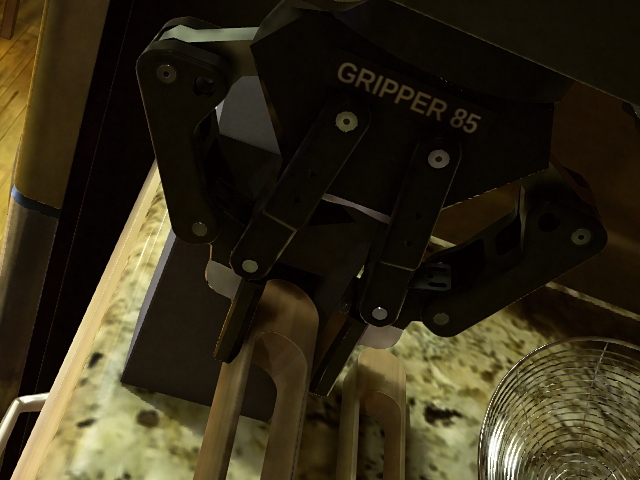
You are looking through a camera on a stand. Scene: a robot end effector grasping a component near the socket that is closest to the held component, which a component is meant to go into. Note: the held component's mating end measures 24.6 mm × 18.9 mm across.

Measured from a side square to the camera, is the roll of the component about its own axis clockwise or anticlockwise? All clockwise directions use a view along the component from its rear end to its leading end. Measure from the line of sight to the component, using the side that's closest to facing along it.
clockwise
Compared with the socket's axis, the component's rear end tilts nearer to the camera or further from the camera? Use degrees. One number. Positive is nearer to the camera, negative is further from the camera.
2
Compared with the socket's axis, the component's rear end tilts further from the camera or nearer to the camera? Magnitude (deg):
nearer, 2°
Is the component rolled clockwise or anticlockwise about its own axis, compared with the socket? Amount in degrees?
clockwise, 12°
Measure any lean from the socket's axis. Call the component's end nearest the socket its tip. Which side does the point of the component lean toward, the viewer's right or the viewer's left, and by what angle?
The viewer's right, 4°
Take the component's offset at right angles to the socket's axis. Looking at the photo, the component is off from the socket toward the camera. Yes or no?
No
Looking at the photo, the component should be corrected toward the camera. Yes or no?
Yes
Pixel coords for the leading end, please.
[281, 298]
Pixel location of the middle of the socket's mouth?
[289, 287]
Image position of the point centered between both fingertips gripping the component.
[273, 360]
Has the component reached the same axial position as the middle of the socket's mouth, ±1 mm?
no
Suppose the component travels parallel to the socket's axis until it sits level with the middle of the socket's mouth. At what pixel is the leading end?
[281, 289]
